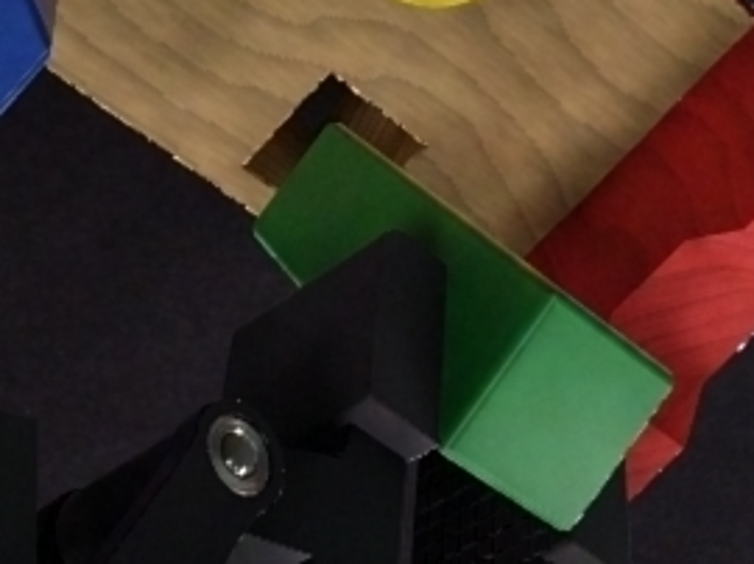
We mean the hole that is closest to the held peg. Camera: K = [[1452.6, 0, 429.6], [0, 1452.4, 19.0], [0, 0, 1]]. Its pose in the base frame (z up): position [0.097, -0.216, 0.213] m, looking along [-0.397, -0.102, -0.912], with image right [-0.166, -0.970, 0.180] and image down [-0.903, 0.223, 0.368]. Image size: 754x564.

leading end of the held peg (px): (338, 207)
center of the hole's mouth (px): (335, 156)
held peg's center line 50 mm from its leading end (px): (542, 395)
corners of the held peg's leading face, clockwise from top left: (329, 115), (428, 188), (347, 297), (245, 227)
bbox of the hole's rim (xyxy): [244, 72, 425, 235]
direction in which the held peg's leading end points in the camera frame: [-0.38, -0.18, 0.91]
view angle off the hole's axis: 28°
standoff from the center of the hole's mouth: 16 mm
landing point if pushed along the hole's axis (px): (322, 143)
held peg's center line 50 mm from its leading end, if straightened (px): (417, 517)

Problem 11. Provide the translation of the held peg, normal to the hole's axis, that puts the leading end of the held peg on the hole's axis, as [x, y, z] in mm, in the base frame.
[-2.1, -1.2, 0.0]

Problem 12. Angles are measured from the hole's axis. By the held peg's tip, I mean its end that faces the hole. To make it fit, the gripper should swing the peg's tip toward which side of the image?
Right

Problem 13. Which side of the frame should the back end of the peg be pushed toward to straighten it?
Left

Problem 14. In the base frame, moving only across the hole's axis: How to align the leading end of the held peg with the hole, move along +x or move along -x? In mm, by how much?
-x, 2 mm

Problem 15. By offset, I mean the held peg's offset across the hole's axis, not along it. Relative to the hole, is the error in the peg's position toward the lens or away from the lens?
Toward the lens

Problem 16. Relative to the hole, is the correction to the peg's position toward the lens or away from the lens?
Away from the lens

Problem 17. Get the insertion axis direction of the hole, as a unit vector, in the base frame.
[0.00, 0.00, -1.00]

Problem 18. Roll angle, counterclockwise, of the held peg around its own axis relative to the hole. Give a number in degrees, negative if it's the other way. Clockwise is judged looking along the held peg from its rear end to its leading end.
0

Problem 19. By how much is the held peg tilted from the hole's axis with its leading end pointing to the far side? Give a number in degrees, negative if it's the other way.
8
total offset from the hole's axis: 2 mm
